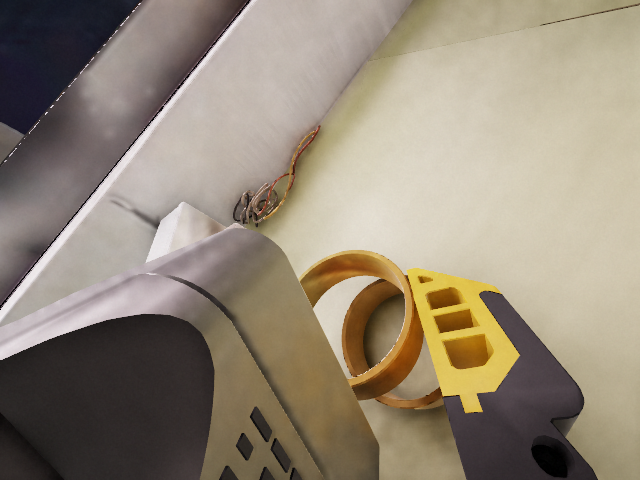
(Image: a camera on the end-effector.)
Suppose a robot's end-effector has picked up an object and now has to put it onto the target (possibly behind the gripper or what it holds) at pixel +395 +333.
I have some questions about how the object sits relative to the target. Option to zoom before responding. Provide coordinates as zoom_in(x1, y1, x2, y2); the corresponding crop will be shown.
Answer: zoom_in(260, 160, 580, 480)
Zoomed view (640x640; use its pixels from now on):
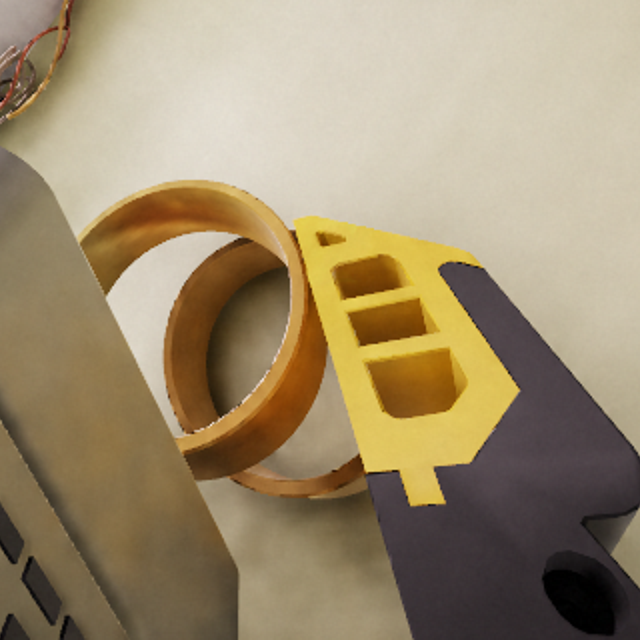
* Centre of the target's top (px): [270, 347]
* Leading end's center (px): [192, 332]
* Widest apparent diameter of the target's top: 272 px
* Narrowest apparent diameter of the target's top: 248 px
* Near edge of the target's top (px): [407, 415]
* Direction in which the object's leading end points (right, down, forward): [0.45, 0.60, 0.66]
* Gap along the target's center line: 10.5 mm
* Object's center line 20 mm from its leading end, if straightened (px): [153, 313]
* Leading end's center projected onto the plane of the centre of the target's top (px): [210, 341]
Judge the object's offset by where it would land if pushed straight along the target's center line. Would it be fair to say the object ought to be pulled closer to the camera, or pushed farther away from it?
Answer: pulled
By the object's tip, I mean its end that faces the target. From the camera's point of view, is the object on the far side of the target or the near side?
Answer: The far side
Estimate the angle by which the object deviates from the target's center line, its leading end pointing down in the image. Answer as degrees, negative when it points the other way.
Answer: 11
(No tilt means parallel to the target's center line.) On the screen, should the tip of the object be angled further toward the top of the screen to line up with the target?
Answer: Yes
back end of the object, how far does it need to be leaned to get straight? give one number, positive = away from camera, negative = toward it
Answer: +2°
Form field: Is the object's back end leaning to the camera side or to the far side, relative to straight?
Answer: The back end leans 2° to the camera side.
